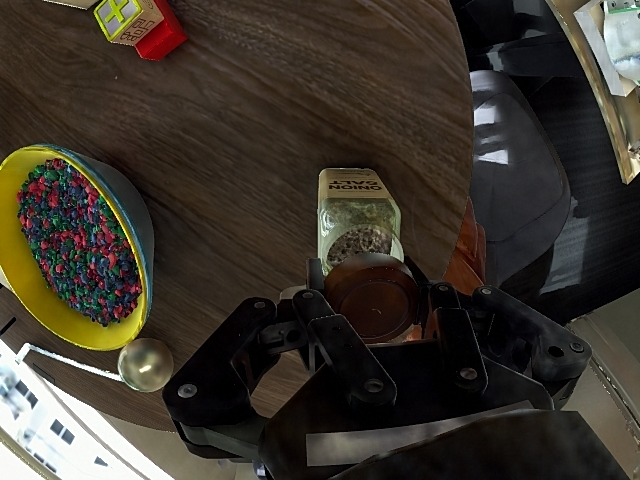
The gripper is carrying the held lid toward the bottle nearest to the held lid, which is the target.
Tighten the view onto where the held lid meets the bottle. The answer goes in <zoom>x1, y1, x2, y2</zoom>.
<zoom>250, 180, 470, 400</zoom>
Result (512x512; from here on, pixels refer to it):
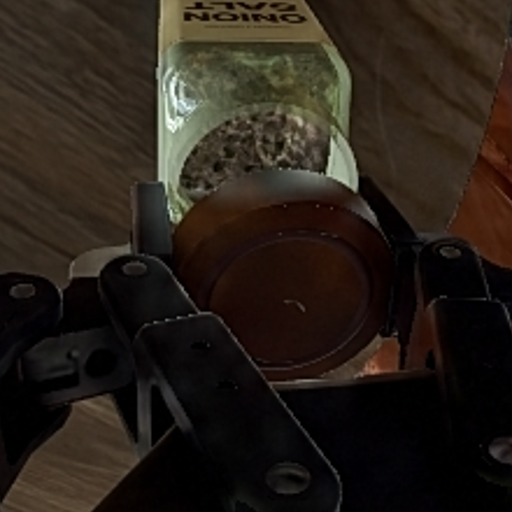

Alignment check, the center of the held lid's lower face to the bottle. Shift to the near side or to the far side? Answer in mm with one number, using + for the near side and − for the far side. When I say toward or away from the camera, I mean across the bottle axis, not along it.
13.4

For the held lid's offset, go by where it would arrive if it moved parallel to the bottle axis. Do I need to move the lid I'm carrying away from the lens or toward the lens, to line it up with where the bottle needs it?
I need to move it toward the lens.

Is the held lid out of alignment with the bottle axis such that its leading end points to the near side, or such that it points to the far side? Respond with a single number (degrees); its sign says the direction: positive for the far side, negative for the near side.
-1

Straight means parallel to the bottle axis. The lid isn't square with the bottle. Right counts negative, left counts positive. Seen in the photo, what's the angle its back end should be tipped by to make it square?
3°

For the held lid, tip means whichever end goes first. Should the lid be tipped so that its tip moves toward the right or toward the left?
Its tip should move toward the right.
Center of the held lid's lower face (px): [275, 266]
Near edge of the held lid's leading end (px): [254, 171]
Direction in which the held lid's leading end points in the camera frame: [-0.05, -0.44, 0.90]
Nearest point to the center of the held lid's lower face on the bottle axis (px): [268, 210]
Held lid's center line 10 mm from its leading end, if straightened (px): [281, 296]
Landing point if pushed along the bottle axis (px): [271, 246]
